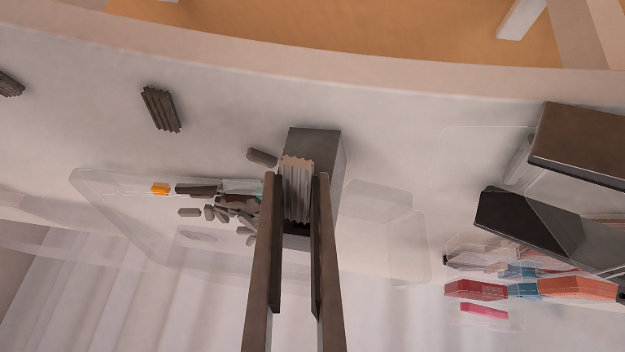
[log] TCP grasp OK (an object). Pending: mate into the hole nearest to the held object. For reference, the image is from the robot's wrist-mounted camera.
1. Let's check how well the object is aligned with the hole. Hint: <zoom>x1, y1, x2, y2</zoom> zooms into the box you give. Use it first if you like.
<zoom>230, 140, 330, 240</zoom>
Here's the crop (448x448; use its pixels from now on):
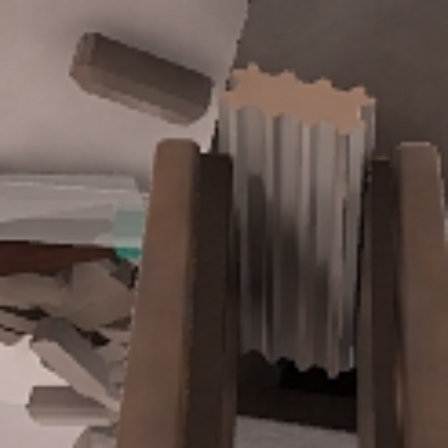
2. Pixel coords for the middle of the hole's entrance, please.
(302, 347)
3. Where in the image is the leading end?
(294, 342)
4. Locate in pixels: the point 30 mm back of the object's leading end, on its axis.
(296, 145)
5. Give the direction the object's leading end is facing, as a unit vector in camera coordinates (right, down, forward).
[-0.04, 0.72, 0.69]
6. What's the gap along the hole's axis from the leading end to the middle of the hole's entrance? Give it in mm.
3.3 mm
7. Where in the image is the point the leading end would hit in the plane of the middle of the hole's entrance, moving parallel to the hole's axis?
(300, 351)
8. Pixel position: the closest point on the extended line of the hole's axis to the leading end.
(295, 338)
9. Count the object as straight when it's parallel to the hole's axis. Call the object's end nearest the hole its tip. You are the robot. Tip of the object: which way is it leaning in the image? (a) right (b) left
b
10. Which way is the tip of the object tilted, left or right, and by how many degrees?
Left, 12 degrees
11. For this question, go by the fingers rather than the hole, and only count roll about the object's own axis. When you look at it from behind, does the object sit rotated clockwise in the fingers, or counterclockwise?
clockwise
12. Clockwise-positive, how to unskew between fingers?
-17°
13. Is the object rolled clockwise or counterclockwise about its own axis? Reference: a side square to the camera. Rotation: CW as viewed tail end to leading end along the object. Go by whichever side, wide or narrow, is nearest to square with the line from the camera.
clockwise
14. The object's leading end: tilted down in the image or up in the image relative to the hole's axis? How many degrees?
down, 20 degrees
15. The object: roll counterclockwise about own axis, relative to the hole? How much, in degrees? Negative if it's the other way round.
-2
